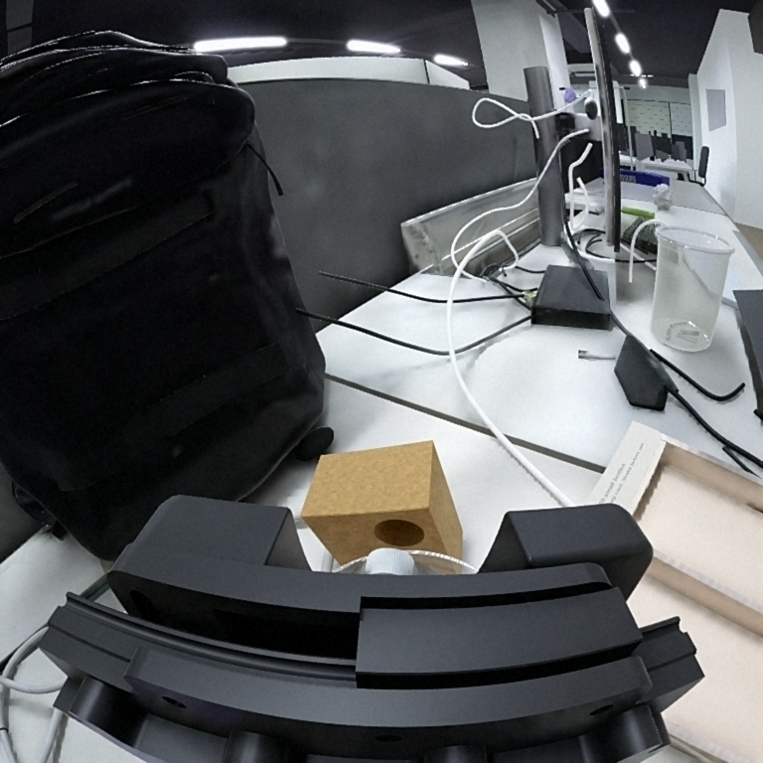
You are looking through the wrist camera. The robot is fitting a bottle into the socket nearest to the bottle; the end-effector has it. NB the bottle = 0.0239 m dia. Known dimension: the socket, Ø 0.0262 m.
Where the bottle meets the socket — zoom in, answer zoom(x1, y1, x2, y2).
zoom(340, 460, 470, 590)
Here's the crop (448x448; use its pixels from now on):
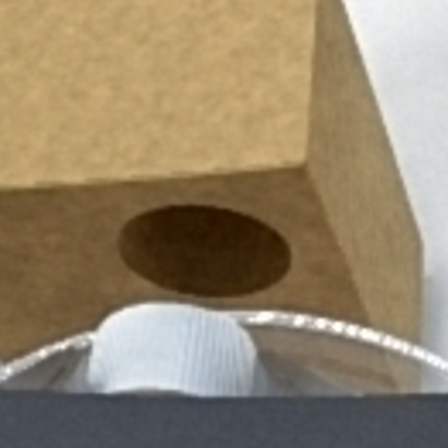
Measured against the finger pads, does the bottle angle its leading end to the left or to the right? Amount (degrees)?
5° right
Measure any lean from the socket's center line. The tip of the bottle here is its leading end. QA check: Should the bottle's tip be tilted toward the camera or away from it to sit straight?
The tip should be tilted 6° toward the camera.
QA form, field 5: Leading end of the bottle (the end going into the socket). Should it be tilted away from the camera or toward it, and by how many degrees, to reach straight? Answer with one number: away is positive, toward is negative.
-6°
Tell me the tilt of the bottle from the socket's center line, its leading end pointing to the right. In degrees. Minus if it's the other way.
-1
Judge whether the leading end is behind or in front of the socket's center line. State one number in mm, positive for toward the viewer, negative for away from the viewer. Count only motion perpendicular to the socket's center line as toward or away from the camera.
13.4
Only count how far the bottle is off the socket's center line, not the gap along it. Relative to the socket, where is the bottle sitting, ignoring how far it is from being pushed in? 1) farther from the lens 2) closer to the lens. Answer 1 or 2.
2
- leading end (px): [175, 346]
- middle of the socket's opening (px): [204, 253]
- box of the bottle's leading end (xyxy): [95, 300, 256, 388]
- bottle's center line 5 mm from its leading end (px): [171, 377]
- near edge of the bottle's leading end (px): [181, 300]
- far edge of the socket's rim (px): [197, 296]
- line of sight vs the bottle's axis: 56°
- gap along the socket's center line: 23.4 mm
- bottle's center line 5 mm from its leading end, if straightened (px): [170, 379]
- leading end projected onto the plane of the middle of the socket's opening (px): [196, 202]
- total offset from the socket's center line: 13.5 mm
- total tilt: 6°
